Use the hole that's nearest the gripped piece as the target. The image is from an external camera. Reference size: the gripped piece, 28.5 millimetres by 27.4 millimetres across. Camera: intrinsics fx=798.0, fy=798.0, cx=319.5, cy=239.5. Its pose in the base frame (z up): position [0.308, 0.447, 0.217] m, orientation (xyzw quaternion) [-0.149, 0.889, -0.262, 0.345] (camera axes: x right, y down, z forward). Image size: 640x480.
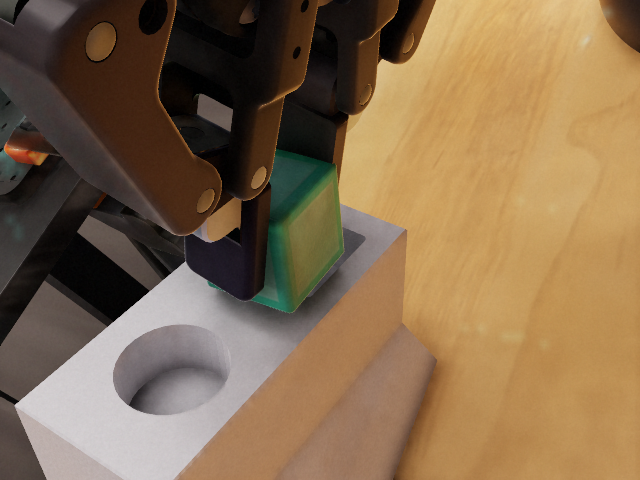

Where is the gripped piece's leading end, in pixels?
(277, 269)
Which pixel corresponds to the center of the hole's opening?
(297, 248)
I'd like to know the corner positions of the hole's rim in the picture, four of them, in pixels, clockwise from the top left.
(224, 259), (287, 204), (368, 237), (308, 299)
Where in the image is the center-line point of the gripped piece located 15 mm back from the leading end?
(270, 224)
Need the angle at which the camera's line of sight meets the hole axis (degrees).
49°
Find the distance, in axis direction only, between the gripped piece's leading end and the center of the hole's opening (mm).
3.3 mm
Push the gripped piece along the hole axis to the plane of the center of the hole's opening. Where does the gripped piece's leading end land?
(278, 278)
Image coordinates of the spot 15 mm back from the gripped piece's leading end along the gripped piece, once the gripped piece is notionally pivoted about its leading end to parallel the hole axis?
(273, 226)
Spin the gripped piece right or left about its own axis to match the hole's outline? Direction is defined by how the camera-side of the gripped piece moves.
Left
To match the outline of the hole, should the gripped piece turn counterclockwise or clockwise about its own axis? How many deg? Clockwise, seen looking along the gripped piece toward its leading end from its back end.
Clockwise, 4°
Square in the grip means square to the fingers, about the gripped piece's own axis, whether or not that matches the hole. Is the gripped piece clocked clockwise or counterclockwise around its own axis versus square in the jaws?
Counterclockwise
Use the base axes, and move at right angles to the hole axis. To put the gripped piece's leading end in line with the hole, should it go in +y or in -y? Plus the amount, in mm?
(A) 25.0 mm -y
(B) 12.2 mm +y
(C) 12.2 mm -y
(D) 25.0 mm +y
C
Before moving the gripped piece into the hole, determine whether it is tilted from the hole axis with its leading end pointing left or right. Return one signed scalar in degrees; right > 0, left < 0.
+3
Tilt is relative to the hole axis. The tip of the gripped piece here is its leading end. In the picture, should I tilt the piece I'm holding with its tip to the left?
Yes
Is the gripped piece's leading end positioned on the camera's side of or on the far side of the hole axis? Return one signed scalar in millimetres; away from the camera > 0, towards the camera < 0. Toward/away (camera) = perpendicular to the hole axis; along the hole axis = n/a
-11.8
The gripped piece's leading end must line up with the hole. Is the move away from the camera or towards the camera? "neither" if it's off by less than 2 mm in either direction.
Away
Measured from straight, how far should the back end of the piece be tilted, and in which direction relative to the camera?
3°, toward the camera
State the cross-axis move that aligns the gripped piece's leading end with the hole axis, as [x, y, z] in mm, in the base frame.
[3.4, -12.2, -3.9]
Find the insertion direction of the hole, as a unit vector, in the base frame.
[0.37, 0.38, -0.85]
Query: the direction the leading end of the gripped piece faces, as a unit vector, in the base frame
[0.29, 0.39, -0.88]
